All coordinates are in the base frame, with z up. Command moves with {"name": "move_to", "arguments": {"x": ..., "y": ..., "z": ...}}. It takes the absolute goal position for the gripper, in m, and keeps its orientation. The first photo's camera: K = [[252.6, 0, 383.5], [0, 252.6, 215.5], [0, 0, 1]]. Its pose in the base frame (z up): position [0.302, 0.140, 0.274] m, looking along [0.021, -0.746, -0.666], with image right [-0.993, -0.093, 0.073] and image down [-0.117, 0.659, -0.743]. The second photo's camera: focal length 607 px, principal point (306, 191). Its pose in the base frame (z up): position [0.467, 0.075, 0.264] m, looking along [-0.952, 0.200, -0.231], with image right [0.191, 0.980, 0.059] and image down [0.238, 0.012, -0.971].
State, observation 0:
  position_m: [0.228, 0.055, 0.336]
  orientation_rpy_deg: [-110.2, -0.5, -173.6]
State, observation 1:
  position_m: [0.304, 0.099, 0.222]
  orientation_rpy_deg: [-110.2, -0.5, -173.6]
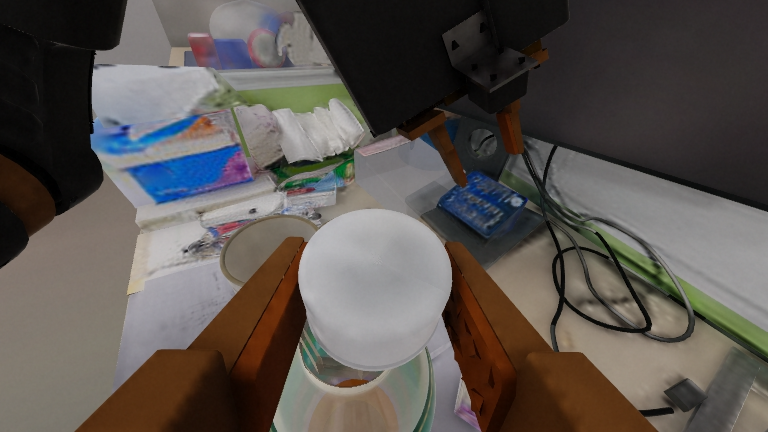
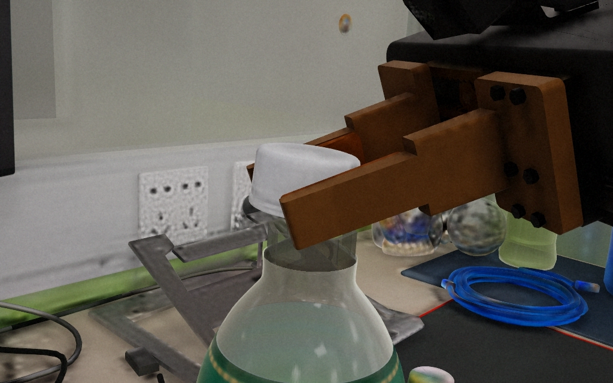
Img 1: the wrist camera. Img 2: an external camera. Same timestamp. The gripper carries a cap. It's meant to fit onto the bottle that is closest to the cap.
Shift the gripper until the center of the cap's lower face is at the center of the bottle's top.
{"name": "move_to", "arguments": {"x": 0.309, "y": 0.101, "z": 0.218}}
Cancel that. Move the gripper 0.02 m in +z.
{"name": "move_to", "arguments": {"x": 0.304, "y": 0.099, "z": 0.242}}
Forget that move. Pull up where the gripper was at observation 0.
[0.228, 0.055, 0.336]
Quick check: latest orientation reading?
[-110.2, -0.5, -173.6]
